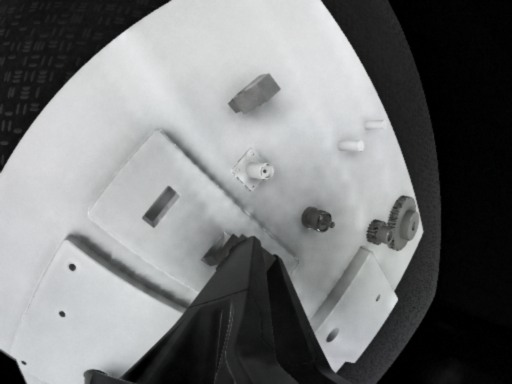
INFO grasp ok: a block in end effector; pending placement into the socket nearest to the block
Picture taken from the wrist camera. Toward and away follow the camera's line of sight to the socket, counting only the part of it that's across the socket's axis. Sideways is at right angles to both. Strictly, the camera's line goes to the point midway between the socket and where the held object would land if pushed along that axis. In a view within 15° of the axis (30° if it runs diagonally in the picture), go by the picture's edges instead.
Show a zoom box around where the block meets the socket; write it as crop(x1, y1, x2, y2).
crop(180, 190, 280, 290)
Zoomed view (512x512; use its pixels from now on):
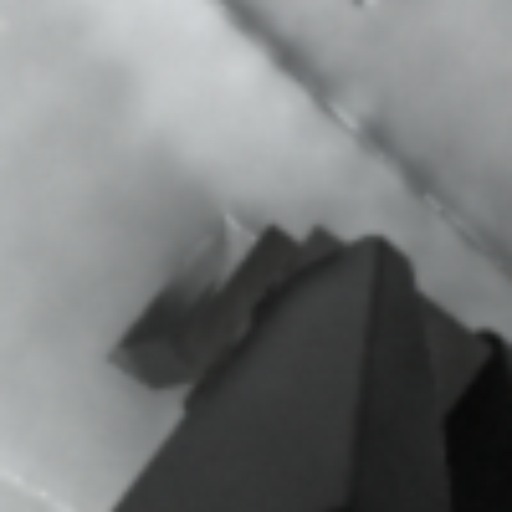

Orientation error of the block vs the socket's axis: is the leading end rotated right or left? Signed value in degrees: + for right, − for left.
-1

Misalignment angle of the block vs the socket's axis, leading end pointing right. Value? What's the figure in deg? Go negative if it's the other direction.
-1

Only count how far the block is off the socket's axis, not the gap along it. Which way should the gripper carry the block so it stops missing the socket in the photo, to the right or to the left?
It should carry it to the left.

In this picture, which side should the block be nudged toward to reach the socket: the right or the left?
It should be nudged toward the left.

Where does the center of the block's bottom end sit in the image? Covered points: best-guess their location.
(249, 308)

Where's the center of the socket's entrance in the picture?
(199, 313)

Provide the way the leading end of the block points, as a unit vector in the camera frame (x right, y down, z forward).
[-0.50, -0.13, 0.86]

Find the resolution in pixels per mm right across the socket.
9.8

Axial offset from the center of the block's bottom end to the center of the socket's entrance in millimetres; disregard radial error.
1.6 mm

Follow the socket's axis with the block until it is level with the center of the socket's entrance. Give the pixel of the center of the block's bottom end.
(243, 302)
